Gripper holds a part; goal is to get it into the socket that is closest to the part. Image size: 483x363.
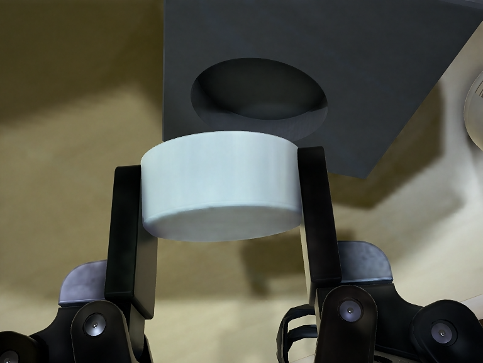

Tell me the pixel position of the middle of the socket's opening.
(258, 105)
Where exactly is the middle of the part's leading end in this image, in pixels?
(221, 161)
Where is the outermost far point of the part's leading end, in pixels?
(216, 185)
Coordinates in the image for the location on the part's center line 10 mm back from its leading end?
(223, 196)
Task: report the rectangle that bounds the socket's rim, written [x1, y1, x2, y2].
[190, 57, 327, 144]
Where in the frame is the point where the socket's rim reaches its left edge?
(190, 95)
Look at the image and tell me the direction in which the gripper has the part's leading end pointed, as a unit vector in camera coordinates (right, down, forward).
[-0.07, -0.95, 0.30]
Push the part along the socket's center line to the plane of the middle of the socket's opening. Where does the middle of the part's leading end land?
(236, 76)
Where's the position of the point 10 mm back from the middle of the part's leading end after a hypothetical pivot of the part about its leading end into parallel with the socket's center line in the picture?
(216, 193)
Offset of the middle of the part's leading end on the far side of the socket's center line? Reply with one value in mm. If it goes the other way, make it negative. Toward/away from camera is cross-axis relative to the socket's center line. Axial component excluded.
-12.9
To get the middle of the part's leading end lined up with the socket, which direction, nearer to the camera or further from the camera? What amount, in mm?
12.9 mm further
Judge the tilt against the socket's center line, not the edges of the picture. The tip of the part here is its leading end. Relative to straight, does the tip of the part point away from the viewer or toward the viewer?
toward
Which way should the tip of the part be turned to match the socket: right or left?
Right
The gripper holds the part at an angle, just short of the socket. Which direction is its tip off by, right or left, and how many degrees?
Left, 12.1 degrees
